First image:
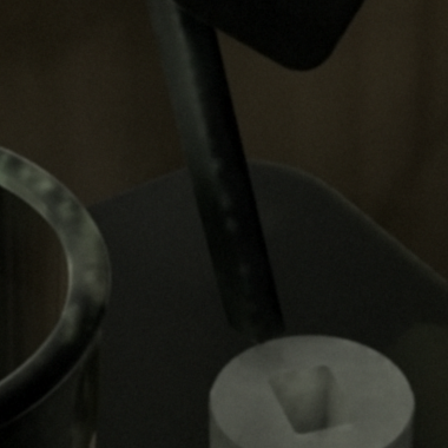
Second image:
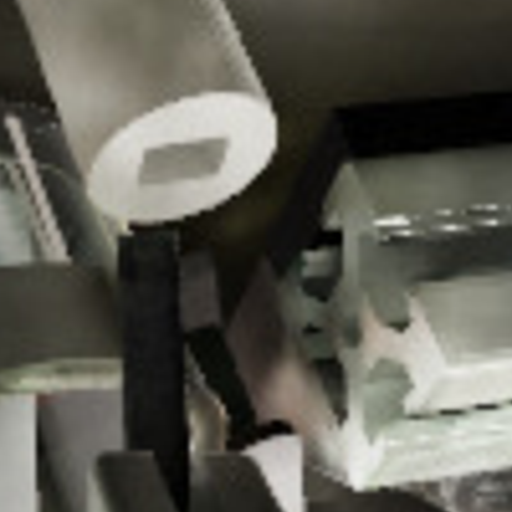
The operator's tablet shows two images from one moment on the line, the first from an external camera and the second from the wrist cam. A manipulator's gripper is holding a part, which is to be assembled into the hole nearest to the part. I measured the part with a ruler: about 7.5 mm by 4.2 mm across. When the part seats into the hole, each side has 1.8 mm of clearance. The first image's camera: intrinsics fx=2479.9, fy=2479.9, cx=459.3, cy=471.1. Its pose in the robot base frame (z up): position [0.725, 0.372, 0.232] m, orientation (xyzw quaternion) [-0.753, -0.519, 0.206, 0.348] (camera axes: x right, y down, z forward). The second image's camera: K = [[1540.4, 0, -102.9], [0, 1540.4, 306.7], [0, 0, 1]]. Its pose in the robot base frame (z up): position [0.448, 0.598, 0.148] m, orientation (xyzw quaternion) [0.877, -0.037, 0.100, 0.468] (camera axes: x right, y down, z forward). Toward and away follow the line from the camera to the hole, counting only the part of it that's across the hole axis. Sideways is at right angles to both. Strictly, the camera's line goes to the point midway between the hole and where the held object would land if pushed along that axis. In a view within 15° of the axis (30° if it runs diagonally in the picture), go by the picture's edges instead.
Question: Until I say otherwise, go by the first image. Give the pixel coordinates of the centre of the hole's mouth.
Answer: (312, 399)
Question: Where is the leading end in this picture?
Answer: (257, 330)
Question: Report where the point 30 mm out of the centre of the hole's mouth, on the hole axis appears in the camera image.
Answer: (315, 196)
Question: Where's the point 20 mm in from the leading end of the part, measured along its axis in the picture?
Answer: (221, 181)
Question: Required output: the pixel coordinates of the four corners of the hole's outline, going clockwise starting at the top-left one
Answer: (265, 377), (327, 364), (359, 421), (296, 435)
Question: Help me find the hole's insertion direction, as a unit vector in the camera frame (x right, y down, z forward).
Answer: [-0.05, 0.74, 0.67]
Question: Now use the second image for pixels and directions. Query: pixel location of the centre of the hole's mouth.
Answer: (182, 161)
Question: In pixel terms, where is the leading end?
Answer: (147, 238)
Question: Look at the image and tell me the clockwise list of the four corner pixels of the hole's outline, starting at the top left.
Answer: (144, 147), (231, 134), (218, 175), (134, 188)
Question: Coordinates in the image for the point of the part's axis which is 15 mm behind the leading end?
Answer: (152, 348)
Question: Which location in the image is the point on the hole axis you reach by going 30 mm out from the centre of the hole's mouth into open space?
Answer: (263, 362)
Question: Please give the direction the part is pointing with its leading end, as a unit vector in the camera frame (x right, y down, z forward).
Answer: [0.03, -0.90, 0.44]
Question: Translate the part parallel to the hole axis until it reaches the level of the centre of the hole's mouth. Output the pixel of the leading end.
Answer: (130, 193)
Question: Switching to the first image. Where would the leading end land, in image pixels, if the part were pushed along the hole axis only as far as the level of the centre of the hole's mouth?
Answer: (257, 376)
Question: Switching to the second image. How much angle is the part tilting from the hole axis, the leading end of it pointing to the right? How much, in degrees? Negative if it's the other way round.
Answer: 16
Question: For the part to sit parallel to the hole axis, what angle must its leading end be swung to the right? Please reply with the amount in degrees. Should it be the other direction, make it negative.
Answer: -16
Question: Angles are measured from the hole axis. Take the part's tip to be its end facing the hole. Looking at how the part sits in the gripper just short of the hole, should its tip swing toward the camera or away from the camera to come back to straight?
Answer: Its tip should swing 2° away from the camera.
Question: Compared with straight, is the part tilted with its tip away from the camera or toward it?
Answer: It's tilted with its tip toward the camera.
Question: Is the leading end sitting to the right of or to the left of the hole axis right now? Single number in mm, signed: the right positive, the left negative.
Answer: -7
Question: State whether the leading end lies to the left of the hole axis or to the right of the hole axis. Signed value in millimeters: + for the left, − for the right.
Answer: 7
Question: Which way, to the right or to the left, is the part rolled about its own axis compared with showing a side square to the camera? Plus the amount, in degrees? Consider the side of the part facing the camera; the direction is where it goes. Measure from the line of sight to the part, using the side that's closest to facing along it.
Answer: Unclear from this view: somewhere between 17 degrees left and 18 degrees right. I'd look again from closer, or from another side.
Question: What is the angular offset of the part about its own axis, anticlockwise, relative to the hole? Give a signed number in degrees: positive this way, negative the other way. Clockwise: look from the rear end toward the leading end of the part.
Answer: 14
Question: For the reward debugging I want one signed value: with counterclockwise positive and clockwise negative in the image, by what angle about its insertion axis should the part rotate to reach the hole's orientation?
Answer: -14°
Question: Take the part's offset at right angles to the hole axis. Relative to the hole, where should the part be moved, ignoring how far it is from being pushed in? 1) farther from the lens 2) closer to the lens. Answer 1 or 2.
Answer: 2
